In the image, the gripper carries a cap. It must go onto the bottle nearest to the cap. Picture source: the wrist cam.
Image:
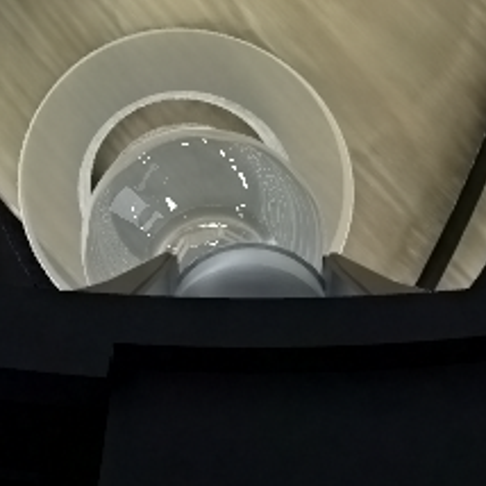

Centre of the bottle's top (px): (217, 281)
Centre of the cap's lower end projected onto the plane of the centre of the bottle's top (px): (232, 282)
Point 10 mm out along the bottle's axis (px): (221, 290)
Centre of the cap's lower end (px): (249, 318)
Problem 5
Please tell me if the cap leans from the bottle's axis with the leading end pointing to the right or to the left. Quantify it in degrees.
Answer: 6.0 deg right
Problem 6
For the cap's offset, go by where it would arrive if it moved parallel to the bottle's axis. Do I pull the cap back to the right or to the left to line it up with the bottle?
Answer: left
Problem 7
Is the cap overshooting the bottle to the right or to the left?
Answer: right
